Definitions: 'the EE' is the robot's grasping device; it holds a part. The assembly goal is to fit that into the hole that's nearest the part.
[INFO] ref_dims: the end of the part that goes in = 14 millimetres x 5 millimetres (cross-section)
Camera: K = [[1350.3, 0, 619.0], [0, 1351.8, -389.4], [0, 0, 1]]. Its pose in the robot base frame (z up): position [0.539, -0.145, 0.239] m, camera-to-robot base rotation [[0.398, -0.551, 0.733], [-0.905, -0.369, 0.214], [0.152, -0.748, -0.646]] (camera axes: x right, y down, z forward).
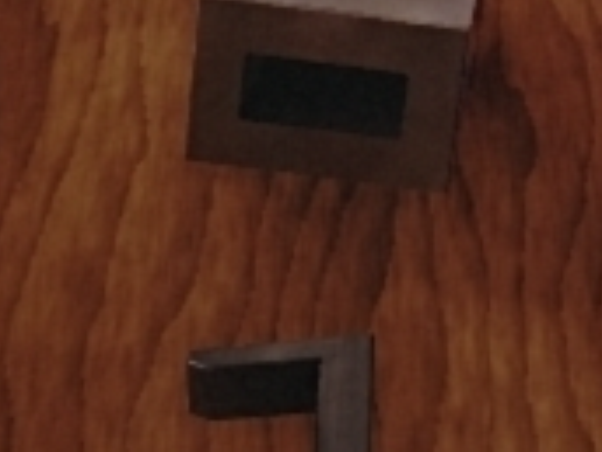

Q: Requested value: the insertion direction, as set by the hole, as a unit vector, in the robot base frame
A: [0.84, 0.29, -0.46]

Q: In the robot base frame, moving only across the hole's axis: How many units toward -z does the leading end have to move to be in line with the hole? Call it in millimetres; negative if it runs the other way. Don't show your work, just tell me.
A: -1.9

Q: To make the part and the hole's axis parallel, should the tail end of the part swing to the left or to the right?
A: left

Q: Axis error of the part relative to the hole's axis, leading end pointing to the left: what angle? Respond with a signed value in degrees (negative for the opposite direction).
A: 9

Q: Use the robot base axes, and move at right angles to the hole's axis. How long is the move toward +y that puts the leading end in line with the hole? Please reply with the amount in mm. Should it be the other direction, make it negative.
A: 4.0

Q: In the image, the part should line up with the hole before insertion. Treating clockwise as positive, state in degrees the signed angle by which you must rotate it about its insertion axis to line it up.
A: +5°

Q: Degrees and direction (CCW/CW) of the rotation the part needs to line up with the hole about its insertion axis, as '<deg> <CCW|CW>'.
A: 5 CW

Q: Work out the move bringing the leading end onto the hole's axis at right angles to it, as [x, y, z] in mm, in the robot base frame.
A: [-0.3, 4.0, 1.9]

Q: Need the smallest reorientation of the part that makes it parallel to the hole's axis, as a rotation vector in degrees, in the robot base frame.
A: [-4, -2, -8]

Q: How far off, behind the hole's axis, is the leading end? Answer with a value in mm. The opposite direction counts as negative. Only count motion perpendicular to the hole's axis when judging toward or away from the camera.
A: 1.5
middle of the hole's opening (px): (323, 96)
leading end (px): (282, 364)
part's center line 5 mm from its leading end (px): (277, 415)
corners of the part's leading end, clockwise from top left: (188, 344), (373, 330), (372, 383), (190, 399)
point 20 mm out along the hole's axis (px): (274, 229)
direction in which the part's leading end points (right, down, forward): [-0.16, -0.23, 0.96]
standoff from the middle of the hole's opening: 32.2 mm
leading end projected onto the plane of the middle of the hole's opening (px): (358, 121)
